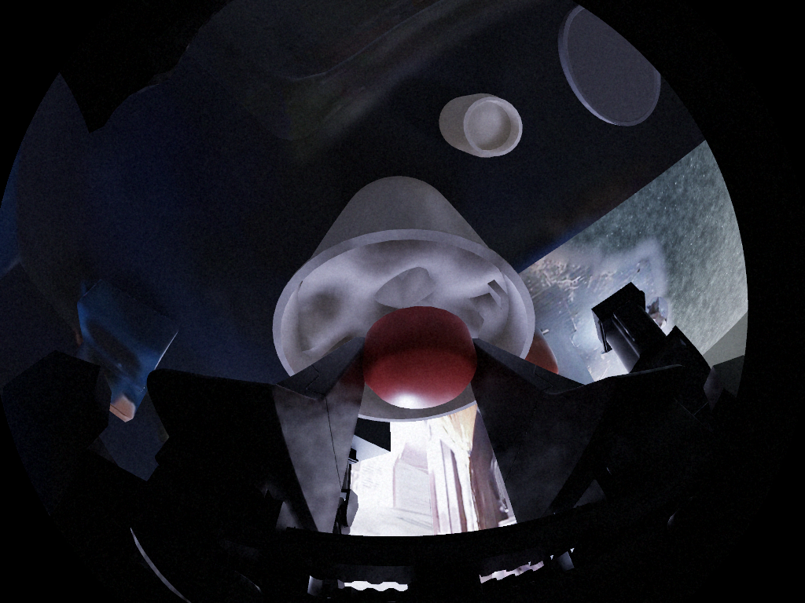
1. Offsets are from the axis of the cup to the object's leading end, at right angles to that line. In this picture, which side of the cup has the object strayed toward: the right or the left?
It has strayed toward the right.
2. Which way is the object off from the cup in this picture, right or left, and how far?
Right, 5.2 mm
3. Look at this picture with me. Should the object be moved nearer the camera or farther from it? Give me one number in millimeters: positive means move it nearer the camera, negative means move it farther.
-8.4 mm
